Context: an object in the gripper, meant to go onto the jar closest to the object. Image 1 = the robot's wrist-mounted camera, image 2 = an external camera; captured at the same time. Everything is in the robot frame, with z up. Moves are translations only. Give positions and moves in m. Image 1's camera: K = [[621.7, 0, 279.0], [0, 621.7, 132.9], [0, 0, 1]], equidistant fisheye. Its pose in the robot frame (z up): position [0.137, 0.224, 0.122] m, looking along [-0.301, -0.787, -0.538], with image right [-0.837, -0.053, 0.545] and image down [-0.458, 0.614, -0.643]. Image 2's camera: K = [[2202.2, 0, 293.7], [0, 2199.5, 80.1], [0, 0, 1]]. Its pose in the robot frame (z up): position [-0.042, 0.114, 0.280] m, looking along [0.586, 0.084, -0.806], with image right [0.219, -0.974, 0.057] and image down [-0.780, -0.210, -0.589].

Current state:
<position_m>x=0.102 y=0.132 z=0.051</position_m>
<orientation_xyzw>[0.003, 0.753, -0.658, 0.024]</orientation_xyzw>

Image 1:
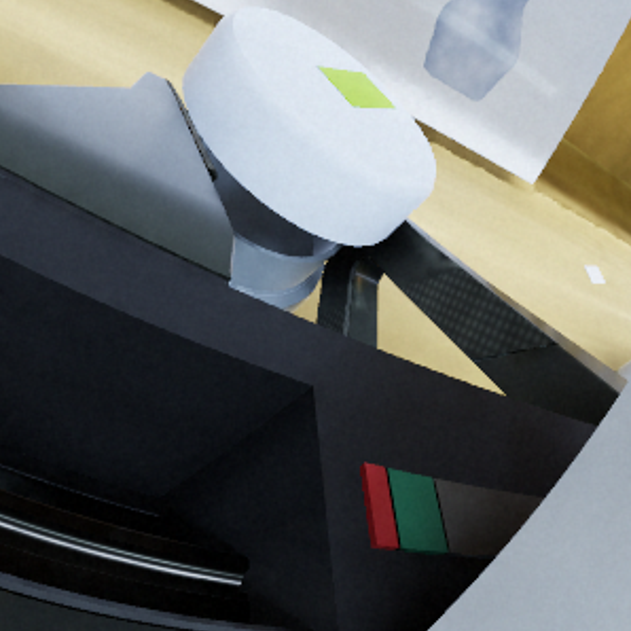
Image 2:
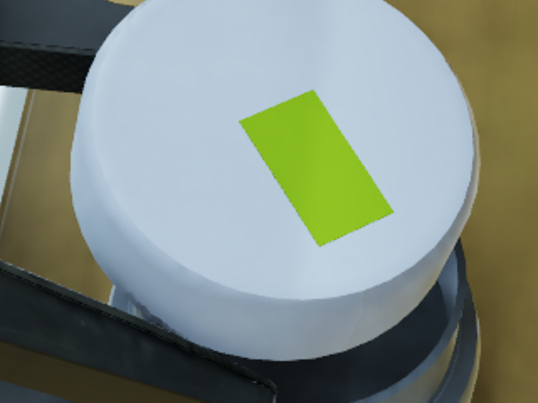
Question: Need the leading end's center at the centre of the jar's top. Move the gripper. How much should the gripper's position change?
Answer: x=-0.003 y=-0.006 z=-0.013
